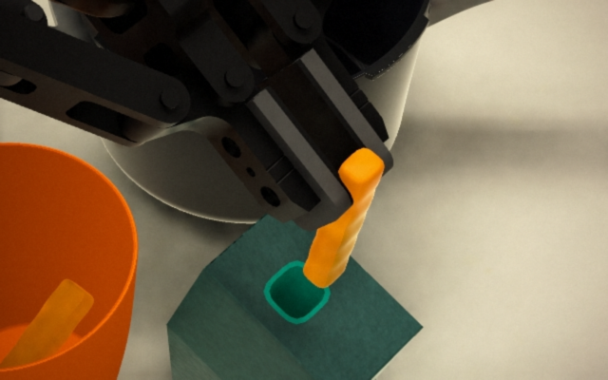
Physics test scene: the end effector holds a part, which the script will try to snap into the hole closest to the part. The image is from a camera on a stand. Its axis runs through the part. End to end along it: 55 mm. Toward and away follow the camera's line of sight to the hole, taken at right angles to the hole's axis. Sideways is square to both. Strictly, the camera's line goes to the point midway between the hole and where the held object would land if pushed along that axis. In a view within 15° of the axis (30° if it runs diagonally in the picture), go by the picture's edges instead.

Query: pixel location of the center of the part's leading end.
(322, 271)
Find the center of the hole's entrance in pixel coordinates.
(297, 292)
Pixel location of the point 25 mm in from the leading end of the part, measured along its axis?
(340, 225)
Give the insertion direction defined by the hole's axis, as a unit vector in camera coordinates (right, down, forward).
[-0.33, 0.47, 0.82]
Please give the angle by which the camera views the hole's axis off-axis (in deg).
32
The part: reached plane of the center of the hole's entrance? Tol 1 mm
no
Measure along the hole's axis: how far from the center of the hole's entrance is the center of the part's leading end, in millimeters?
19.8 mm
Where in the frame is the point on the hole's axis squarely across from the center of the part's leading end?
(320, 261)
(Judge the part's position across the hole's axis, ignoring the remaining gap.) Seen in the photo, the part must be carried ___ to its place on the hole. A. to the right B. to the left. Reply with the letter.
B
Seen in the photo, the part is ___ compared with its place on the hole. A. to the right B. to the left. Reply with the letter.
A
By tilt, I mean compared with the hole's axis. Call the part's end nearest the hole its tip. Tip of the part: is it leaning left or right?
Right.
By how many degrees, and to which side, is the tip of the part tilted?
9° to the right
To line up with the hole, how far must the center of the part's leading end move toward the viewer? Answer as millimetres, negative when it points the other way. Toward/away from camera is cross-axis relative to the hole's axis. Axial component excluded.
-2.2
